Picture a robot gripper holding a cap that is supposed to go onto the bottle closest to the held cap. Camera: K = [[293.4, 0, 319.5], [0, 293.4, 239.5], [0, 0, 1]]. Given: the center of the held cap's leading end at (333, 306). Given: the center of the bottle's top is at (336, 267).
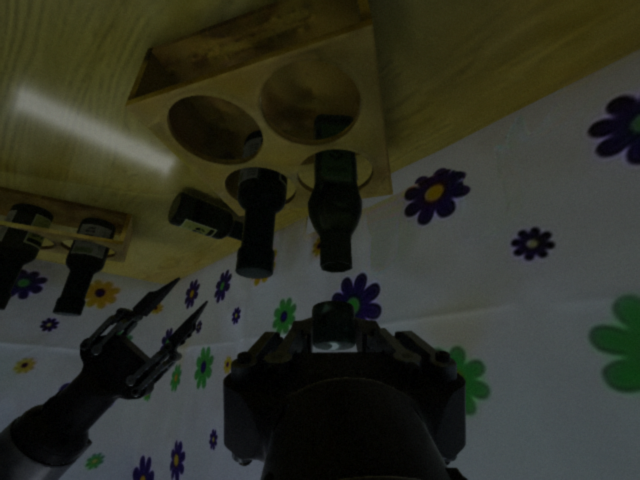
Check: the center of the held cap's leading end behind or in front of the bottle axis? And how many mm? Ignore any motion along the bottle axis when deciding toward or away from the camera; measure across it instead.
Unclear from this view: somewhere between 0.0 mm and 10.0 mm behind. A closer look or another angle would help.

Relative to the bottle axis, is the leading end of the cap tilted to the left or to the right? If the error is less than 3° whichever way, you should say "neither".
neither

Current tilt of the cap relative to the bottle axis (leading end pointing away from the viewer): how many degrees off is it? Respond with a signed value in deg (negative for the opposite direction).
7

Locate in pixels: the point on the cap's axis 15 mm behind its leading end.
(333, 326)

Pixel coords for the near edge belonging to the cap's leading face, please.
(332, 299)

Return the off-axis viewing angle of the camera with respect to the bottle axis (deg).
70

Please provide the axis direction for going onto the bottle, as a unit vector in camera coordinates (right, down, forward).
[0.00, -0.90, 0.43]

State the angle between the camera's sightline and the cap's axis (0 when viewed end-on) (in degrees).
71

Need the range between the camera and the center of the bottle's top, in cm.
23.3 cm

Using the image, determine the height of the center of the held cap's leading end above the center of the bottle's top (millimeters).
30.3

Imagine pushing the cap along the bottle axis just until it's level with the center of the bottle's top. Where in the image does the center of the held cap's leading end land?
(332, 268)

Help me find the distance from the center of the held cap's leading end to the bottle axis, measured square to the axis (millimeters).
4.7
